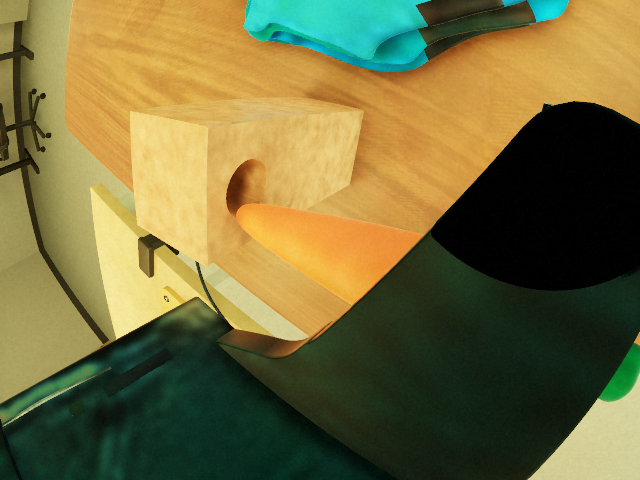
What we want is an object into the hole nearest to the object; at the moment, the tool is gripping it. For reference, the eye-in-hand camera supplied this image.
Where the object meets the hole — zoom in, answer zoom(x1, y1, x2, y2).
zoom(170, 90, 430, 350)
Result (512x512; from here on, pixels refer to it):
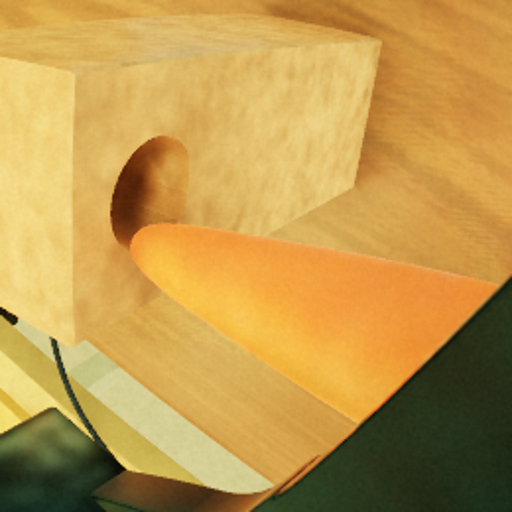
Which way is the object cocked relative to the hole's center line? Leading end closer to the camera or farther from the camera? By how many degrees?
3° closer
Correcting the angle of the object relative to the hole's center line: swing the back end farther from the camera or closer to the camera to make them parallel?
closer
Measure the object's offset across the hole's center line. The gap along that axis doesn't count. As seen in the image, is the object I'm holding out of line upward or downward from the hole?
downward
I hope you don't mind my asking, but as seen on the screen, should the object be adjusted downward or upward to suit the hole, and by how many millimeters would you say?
Upward, 7 mm
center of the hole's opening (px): (153, 195)
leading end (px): (135, 240)
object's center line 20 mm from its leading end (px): (245, 286)
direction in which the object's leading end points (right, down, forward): [-0.88, -0.36, 0.31]
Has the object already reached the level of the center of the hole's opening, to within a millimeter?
yes
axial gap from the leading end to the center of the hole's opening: 0 mm
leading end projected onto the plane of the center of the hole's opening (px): (134, 240)
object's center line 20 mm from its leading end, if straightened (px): (242, 285)
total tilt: 3°
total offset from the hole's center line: 7 mm
